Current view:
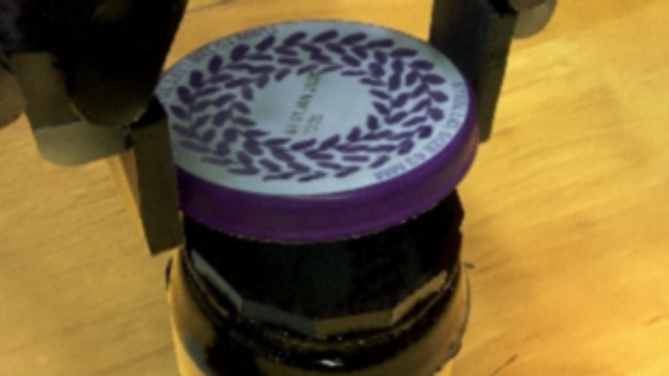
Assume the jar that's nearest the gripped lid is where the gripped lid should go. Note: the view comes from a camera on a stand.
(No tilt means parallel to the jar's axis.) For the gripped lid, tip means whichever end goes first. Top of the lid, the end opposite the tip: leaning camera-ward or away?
Away
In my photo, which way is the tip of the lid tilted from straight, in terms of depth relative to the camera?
Toward the camera
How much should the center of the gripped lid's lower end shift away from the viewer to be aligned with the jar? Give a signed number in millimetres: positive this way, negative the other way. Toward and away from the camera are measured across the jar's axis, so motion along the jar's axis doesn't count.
-3.8
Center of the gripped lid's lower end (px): (316, 137)
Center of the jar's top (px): (327, 200)
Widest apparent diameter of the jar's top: 281 px
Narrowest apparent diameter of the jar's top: 218 px
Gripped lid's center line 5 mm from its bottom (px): (313, 116)
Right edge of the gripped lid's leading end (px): (478, 132)
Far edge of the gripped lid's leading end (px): (325, 53)
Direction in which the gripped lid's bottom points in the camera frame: [-0.03, 0.71, 0.70]
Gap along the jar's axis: 15.6 mm
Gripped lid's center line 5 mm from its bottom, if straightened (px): (316, 121)
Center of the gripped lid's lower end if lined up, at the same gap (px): (329, 153)
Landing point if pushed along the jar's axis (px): (314, 185)
